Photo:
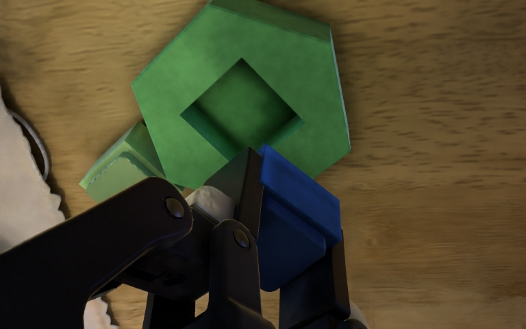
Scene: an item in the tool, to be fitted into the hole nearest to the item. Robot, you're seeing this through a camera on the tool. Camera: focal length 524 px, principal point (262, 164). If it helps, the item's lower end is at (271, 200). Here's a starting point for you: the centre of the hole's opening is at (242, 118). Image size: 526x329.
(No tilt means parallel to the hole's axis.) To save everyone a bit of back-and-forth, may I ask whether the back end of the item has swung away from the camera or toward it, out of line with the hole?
Away

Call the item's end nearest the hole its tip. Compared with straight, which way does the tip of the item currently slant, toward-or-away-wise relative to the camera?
Toward the camera

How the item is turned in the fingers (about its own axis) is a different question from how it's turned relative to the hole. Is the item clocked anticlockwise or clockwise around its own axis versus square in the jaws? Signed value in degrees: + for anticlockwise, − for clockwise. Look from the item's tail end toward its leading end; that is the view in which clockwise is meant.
5

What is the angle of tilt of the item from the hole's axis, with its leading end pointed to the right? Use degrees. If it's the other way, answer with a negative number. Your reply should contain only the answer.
-2

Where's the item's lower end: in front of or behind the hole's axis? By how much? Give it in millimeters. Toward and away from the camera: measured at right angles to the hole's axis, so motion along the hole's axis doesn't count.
12.2 mm behind

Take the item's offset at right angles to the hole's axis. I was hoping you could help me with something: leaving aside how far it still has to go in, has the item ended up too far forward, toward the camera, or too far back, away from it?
back

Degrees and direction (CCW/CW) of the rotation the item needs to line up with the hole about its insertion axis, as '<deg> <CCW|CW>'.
5 CW

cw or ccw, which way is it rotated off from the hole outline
ccw

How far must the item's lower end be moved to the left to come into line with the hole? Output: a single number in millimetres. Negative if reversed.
15.8

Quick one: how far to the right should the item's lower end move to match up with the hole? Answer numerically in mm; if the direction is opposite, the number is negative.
-15.8

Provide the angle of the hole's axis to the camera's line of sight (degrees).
26

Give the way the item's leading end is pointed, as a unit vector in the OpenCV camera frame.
[0.08, -0.57, 0.82]

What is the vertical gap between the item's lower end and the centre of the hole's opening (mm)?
30.2

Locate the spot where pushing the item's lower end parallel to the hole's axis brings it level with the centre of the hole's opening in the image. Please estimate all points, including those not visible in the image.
(277, 156)

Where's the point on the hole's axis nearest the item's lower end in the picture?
(229, 159)
